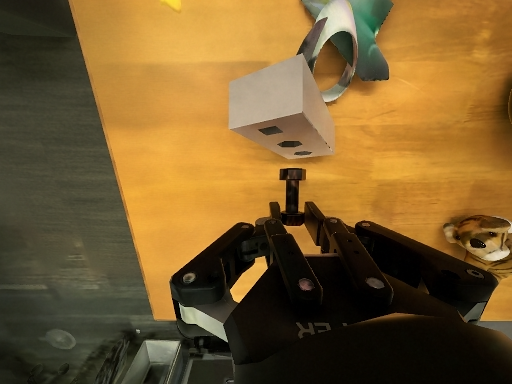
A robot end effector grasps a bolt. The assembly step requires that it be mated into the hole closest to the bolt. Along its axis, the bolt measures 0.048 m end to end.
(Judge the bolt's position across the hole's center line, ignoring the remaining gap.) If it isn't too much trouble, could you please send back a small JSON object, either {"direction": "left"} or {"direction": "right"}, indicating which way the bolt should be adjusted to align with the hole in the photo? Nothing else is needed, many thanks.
{"direction": "left"}
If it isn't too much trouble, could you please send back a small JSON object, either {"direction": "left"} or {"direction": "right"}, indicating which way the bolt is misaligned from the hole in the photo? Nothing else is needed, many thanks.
{"direction": "right"}
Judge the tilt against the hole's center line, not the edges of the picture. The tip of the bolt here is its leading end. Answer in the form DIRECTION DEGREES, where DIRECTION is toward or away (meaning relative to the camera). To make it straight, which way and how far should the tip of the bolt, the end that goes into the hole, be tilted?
away 6
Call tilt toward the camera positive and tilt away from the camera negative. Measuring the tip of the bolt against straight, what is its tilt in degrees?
+6°
